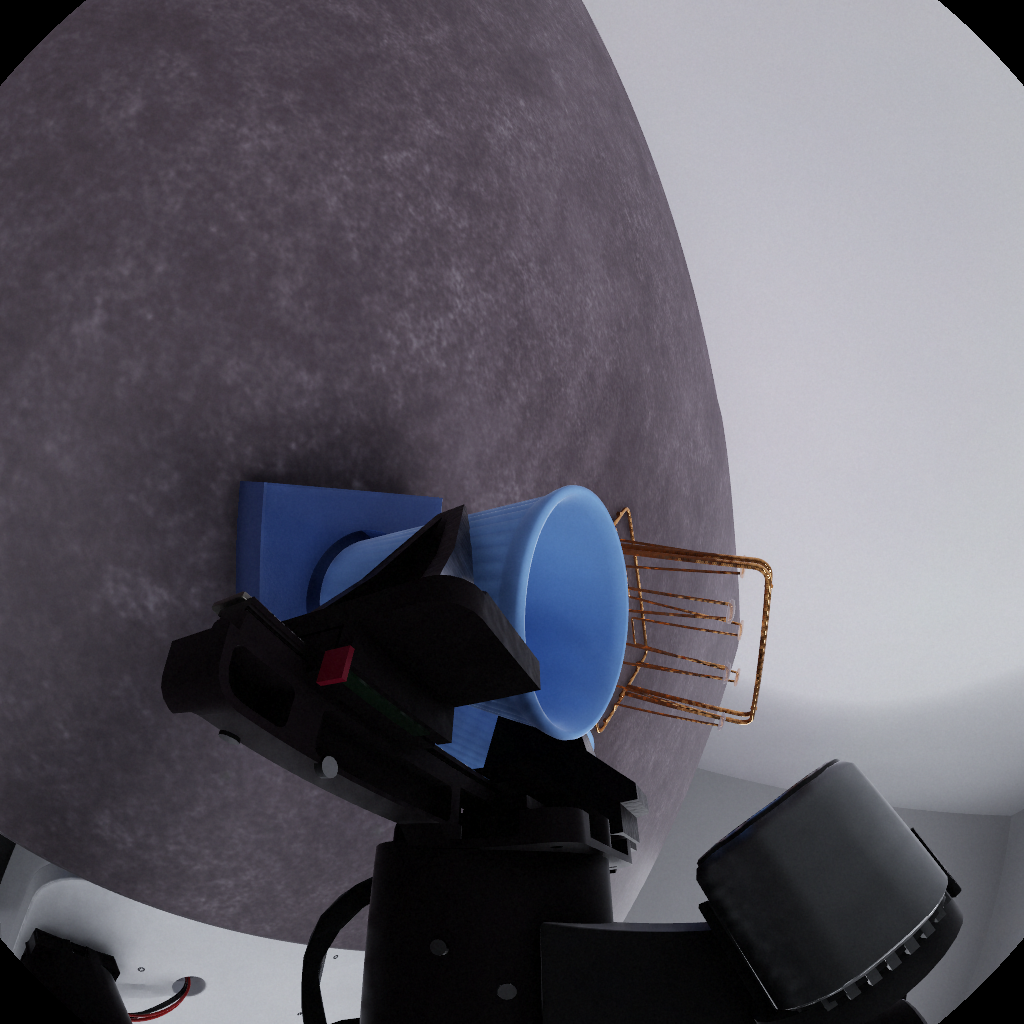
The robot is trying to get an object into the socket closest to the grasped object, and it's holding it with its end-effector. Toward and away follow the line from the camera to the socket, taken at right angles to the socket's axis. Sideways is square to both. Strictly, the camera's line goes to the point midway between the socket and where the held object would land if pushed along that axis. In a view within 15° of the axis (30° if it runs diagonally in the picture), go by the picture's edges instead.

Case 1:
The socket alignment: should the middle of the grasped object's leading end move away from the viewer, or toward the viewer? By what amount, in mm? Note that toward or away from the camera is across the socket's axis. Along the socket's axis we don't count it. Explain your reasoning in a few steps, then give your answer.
Leading end at (368, 601), socket at (366, 597)
Gap along the axis ≈ 6.1 mm
Pushed straight in, it lands at (361, 598)
Its miss has a component of 4.4 px toward the viewer
Scale that way ≈ 1.75 px/mm
Offset = 4.4 / 1.75 = 2.5 mm
So: 2.5 mm away

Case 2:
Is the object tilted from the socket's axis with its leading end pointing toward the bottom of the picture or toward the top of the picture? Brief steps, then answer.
Leading end at (368, 601)
50 mm back along its center line: (453, 607)
If it were straight, that would be at (445, 630)
The difference has a component of 23.8 px toward the top of the picture
At about 2.67 px/mm, that's 23.8 / 2.67 = 8.9 mm
Its rear end leans asin(8.9 / 50) = 10° that way, so its leading end points toward the bottom of the picture
So: down

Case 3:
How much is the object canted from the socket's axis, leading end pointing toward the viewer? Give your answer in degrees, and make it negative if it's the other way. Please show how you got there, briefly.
Leading end at (368, 601)
50 mm back along its center line: (453, 607)
If it were straight, that would be at (445, 630)
The difference has a component of 1.8 px away from the viewer
At about 1.84 px/mm, that's 1.8 / 1.84 = 1.0 mm
Its rear end leans asin(1.0 / 50) = 1° that way, so its leading end points toward the viewer
So: 1

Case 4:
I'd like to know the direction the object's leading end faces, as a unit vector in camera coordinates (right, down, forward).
[-0.84, 0.08, 0.54]

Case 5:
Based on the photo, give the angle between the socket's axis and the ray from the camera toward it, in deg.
36
